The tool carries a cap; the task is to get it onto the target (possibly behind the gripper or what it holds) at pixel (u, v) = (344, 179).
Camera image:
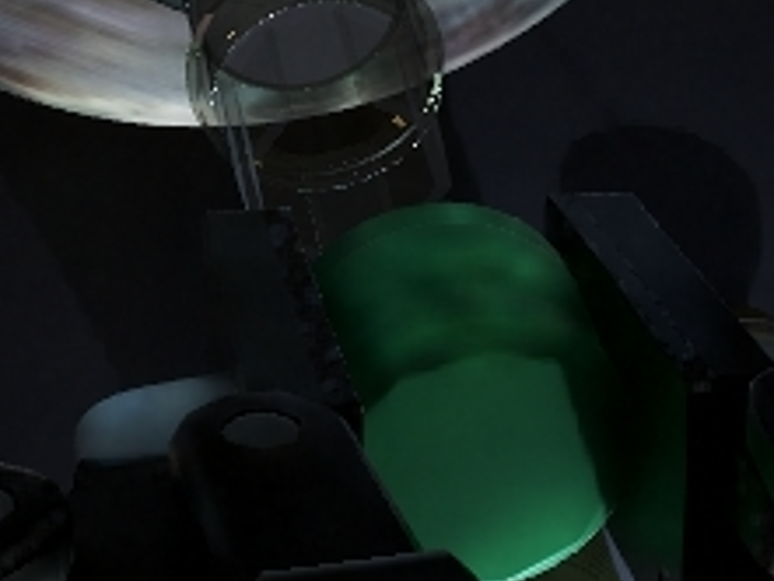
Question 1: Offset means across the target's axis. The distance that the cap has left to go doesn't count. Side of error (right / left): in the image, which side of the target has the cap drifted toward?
Right
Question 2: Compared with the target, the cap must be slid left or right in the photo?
Left
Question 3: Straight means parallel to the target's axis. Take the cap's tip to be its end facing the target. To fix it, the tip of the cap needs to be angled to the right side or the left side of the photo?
It needs to be angled to the right side.
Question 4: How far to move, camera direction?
1.5 mm toward the camera.
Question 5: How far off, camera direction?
1.5 mm too far from the camera.
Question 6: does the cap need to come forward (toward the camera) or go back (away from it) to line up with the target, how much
forward, 1.5 mm
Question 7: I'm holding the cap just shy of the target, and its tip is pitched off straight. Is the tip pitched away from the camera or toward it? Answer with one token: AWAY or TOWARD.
AWAY
